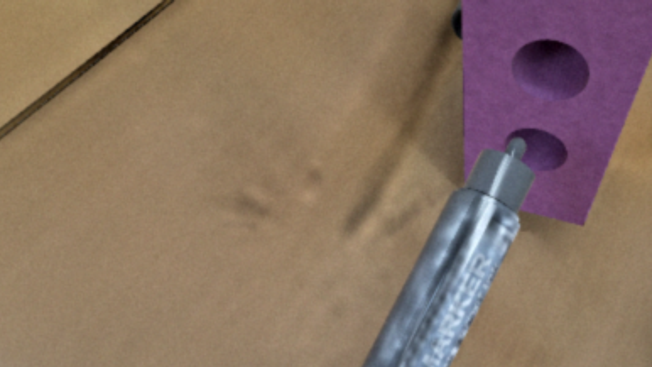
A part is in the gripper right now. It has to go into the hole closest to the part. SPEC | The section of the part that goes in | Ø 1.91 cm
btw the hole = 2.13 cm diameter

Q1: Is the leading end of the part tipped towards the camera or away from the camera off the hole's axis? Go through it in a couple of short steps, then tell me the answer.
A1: If it were straight, the part would be seen about 52° from end-on
It's seen about 69° from end-on
Its tail end leans 69 - 52 = 17° away from the camera, so its leading end points towards the camera
Final answer: Towards
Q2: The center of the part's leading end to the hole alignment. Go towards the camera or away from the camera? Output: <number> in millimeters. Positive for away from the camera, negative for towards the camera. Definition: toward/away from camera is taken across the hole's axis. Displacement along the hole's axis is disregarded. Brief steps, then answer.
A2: Leading end at (521, 139), hole at (549, 72)
Gap along the axis ≈ 28.0 mm
Pushed straight in, it lands at (549, 53)
Its miss has a component of 17.6 px towards the camera
Scale that way ≈ 2.95 px/mm
Offset = 17.6 / 2.95 = 6.0 mm
Final answer: 6.0
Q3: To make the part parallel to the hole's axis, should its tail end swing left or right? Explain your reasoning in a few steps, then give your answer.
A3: Leading end at (521, 139)
50 mm back along its center line: (428, 320)
If it were straight, that would be at (459, 323)
The difference has a component of 31.6 px left
At about 4.36 px/mm, that's 31.6 / 4.36 = 7.2 mm
Its tail end leans asin(7.2 / 50) = 8° that way, so its leading end points right
Final answer: Right
